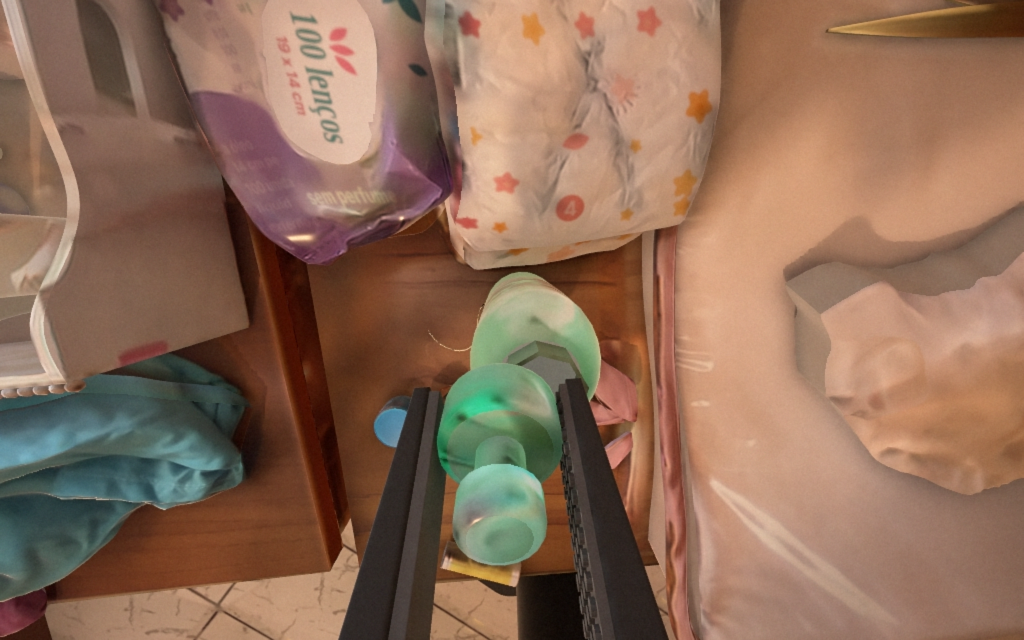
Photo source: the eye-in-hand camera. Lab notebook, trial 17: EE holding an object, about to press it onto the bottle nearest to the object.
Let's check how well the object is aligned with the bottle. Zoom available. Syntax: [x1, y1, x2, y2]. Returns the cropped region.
[360, 270, 680, 590]
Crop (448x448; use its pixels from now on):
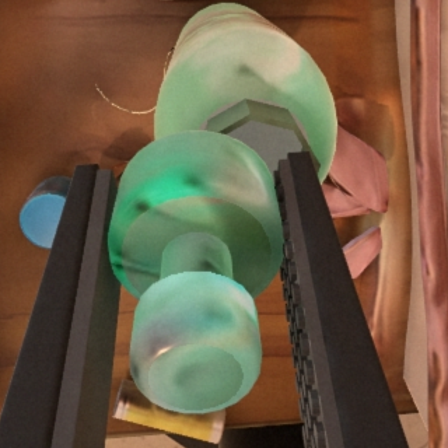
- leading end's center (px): x=196, y=197
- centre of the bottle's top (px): x=258, y=173
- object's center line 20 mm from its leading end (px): x=196, y=265
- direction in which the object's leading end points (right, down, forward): [-0.02, -0.40, 0.92]
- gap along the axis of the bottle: 5.9 mm
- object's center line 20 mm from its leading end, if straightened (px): x=195, y=244
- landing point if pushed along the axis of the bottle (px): x=197, y=186
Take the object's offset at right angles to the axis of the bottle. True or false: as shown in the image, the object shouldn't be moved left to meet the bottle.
True
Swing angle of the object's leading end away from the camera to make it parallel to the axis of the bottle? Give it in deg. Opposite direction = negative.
12.8
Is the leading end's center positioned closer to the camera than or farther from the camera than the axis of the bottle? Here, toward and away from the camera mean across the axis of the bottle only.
farther
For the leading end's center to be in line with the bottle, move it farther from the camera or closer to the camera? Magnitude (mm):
1.4 mm closer
